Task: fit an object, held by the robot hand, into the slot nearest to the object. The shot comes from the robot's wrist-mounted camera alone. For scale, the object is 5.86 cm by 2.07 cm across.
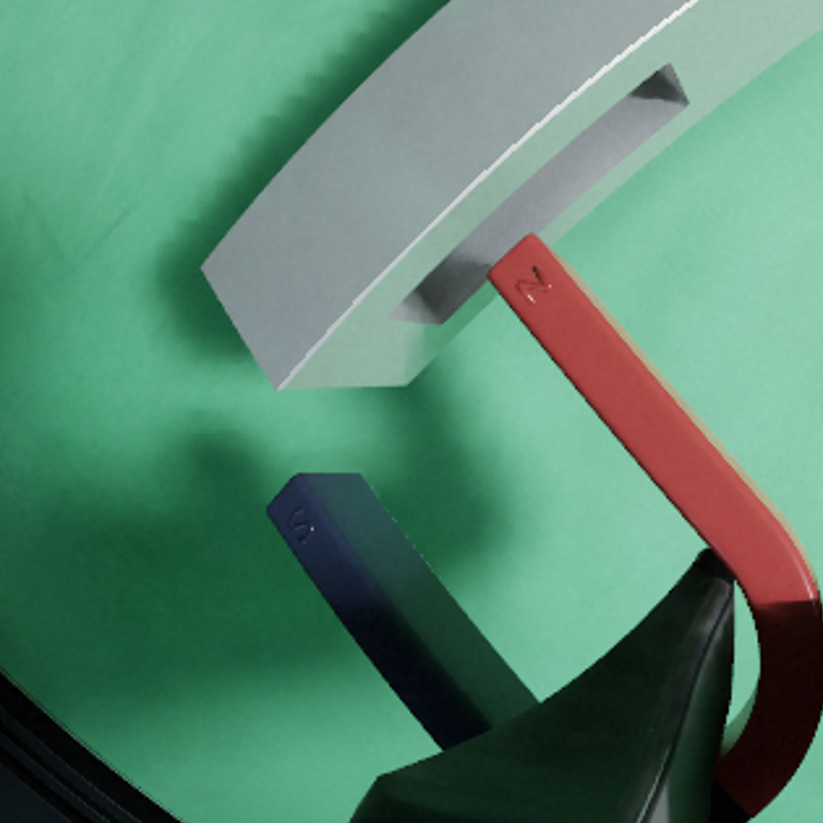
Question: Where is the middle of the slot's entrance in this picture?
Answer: (540, 201)

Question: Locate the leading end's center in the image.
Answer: (412, 380)

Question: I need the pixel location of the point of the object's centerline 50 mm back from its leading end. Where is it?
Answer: (619, 640)

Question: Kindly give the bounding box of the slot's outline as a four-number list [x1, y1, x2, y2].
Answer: [384, 60, 690, 326]

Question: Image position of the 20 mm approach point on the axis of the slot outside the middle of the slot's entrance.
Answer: (614, 292)

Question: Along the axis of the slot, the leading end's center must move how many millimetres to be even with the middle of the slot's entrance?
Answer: 12 mm

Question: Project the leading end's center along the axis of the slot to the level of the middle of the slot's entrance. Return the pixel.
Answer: (371, 323)

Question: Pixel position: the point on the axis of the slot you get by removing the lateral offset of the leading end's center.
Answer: (582, 253)

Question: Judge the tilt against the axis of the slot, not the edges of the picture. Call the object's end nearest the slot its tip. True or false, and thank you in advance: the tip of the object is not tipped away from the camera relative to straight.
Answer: False

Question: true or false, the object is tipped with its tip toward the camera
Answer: false

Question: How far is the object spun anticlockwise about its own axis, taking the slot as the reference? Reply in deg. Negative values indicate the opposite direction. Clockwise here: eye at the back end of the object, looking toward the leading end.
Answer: -5

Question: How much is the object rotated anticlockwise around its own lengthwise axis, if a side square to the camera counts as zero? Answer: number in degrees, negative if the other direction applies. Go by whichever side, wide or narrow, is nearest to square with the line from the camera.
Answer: 18

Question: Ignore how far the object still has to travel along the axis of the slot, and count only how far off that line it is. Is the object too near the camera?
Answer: Yes

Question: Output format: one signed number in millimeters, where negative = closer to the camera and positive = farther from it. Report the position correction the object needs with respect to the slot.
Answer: 5

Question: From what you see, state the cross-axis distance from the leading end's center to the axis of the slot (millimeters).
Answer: 34 mm
